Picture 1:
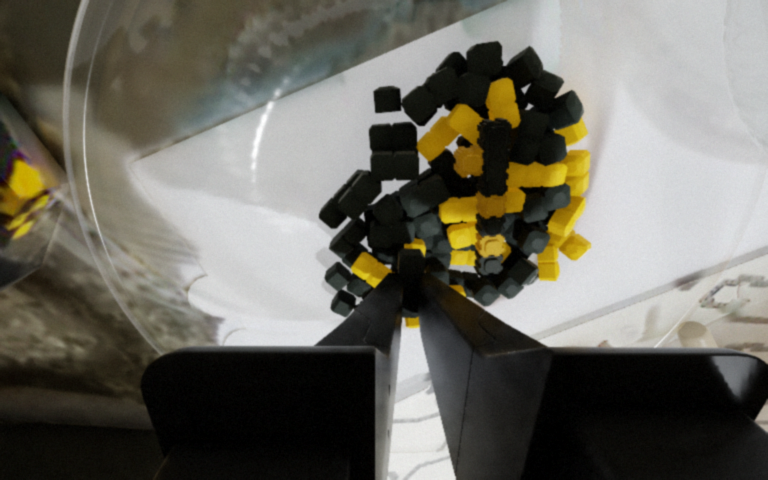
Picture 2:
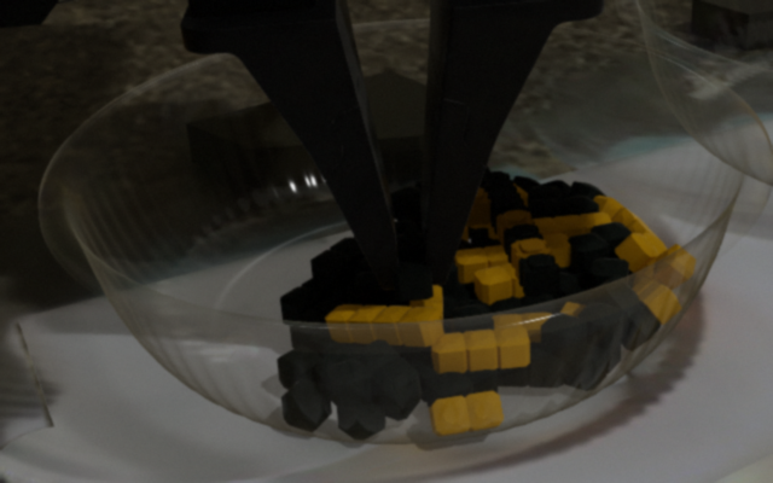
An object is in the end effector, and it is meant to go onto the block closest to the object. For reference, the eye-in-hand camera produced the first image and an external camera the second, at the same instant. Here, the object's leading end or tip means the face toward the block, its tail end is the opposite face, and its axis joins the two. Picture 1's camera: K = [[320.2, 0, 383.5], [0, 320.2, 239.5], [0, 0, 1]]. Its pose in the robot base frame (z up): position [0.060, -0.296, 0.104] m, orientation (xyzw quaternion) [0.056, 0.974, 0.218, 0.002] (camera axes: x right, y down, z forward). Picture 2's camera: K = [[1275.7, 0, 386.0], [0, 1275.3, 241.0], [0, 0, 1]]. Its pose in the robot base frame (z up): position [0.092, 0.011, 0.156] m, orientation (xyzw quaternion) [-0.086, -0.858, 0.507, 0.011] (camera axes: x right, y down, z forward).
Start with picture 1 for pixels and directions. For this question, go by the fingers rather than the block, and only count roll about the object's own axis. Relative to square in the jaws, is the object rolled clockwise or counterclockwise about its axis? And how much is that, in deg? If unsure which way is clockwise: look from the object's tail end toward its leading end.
Clockwise, 2°

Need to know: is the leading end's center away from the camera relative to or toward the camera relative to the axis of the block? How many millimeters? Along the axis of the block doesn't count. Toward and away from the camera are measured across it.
Away, 2.1 mm

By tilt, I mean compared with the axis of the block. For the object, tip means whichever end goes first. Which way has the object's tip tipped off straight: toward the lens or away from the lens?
Away from the lens, by 7°.

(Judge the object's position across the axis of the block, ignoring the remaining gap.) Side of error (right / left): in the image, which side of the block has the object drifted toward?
Left
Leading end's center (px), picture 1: (408, 279)
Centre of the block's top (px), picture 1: (413, 262)
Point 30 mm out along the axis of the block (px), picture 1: (424, 314)
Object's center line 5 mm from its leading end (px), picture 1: (409, 285)
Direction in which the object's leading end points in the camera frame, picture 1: [-0.01, -0.31, 0.95]
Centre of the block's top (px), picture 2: (425, 298)
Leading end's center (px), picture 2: (413, 279)
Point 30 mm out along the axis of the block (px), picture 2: (418, 182)
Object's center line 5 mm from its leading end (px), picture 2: (412, 258)
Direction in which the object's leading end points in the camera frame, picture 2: [0.09, 0.92, 0.38]
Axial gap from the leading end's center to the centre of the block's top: 7.0 mm
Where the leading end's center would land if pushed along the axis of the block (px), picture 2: (415, 305)
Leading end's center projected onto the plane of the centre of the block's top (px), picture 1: (406, 269)

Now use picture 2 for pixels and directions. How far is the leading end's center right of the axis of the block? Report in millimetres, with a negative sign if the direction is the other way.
-2.4

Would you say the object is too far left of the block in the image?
Yes

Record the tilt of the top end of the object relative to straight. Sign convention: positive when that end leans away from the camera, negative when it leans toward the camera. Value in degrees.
7°

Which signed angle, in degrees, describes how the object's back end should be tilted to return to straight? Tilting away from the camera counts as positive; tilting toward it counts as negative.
-7°
